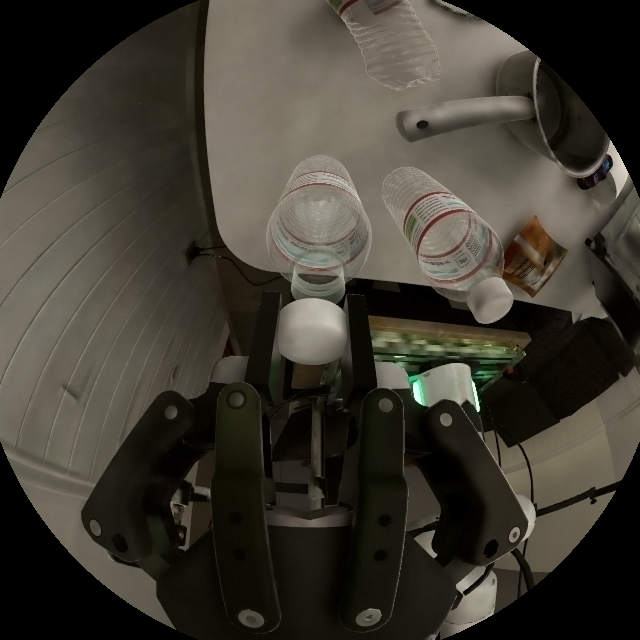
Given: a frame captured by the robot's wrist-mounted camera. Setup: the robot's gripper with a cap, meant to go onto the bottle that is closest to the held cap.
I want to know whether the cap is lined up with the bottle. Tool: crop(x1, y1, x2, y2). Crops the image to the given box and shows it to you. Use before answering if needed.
crop(230, 190, 400, 360)
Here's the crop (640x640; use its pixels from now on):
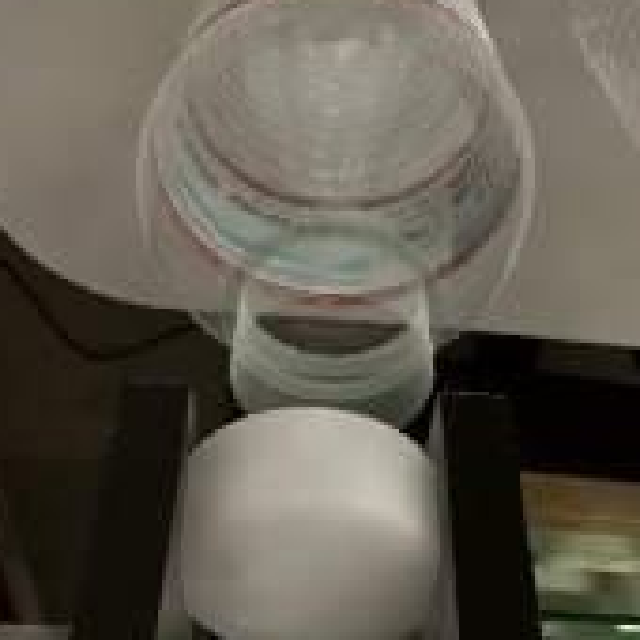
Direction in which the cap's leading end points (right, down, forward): [0.00, -0.75, 0.67]
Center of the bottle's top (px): (332, 320)

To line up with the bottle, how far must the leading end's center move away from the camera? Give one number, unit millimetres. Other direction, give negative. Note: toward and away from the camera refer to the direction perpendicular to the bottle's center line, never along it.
-1.9

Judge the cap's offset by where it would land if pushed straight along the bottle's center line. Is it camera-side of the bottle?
No.
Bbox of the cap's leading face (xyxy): [178, 407, 442, 581]
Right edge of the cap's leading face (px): (441, 507)

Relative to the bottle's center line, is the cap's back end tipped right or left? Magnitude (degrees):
1 degree right
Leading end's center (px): (309, 504)
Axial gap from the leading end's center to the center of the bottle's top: 29.0 mm
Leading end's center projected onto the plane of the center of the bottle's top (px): (318, 331)
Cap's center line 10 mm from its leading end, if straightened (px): (306, 582)
